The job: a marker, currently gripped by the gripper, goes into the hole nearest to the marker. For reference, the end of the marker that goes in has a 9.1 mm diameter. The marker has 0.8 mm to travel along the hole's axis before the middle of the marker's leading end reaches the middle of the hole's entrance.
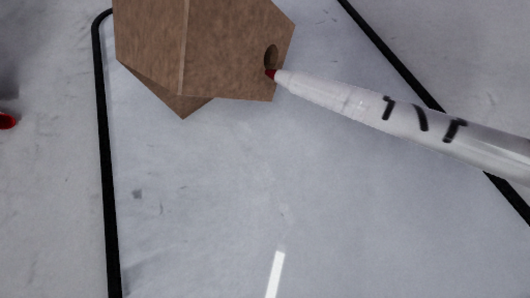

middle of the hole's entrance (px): (271, 57)
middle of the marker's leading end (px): (265, 71)
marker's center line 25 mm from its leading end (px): (320, 91)
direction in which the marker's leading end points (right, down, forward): [-0.76, -0.47, 0.44]
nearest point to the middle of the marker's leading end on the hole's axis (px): (272, 58)
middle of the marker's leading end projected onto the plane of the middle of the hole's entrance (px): (263, 71)

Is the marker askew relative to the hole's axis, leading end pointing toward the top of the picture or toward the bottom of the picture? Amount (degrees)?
up, 1°

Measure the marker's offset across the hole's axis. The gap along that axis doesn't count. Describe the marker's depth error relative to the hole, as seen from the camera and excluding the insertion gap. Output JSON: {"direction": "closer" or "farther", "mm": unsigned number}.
{"direction": "closer", "mm": 3}

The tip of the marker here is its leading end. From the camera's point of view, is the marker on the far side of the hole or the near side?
The near side

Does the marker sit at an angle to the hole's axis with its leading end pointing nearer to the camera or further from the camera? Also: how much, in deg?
further, 1°

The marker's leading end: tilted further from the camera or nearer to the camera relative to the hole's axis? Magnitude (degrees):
further, 1°
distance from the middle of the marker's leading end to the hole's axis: 6 mm
